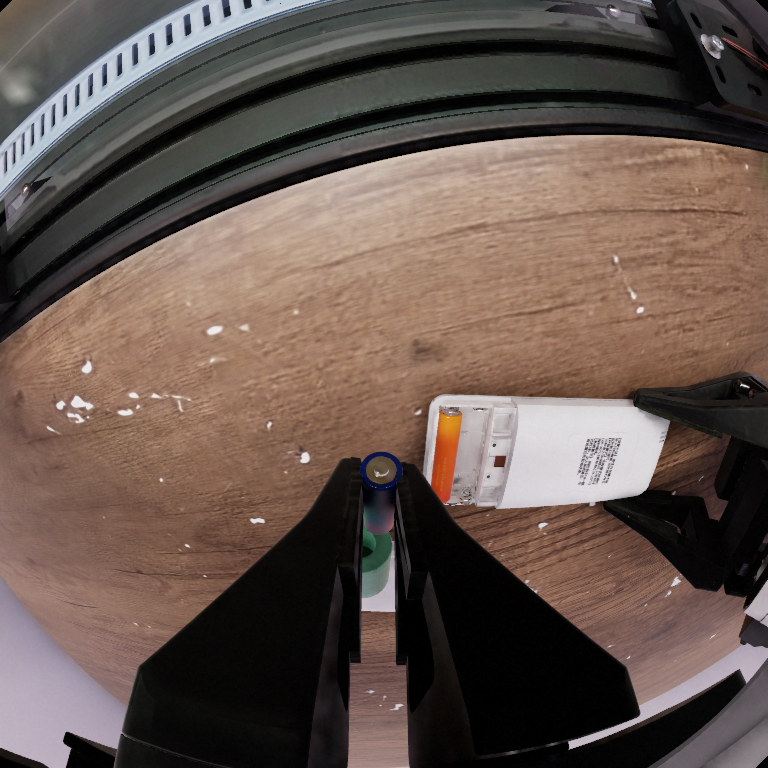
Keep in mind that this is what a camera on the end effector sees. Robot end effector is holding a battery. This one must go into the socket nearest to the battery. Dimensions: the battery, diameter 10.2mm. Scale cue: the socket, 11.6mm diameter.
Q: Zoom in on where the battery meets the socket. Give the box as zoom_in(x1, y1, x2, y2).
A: zoom_in(290, 430, 450, 590)
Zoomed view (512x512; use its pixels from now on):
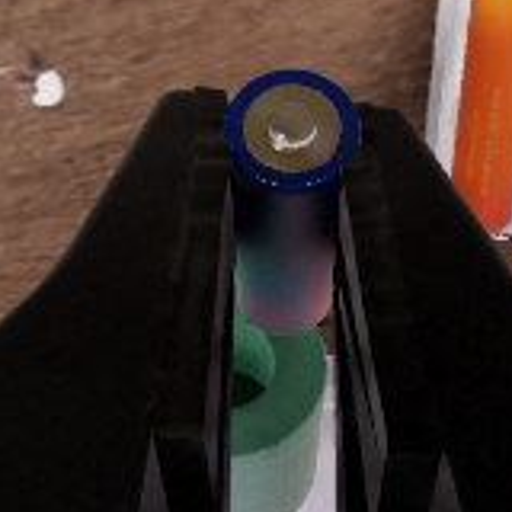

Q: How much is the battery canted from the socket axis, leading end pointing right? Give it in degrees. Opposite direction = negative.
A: 0

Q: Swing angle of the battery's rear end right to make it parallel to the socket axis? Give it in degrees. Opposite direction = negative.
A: 0

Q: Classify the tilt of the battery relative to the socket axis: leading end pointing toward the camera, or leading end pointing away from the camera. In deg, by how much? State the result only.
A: away, 10 deg

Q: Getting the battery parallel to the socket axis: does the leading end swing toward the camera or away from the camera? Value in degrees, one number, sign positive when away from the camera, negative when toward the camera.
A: -10

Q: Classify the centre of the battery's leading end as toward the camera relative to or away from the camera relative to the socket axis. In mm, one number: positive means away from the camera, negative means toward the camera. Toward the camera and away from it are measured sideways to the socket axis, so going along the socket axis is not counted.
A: 3.8

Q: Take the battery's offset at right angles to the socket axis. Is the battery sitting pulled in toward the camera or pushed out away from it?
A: Pushed out away from the camera, 3.8 mm.
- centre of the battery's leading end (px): (284, 292)
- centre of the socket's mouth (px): (223, 362)
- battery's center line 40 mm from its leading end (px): (291, 145)
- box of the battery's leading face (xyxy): [236, 247, 332, 337]
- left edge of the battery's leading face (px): (236, 293)
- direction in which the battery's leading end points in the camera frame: [-0.03, 0.61, 0.79]
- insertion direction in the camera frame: [-0.02, 0.74, 0.68]
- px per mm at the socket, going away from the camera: 8.0
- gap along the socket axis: 10.2 mm
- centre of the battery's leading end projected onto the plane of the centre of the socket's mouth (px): (283, 330)
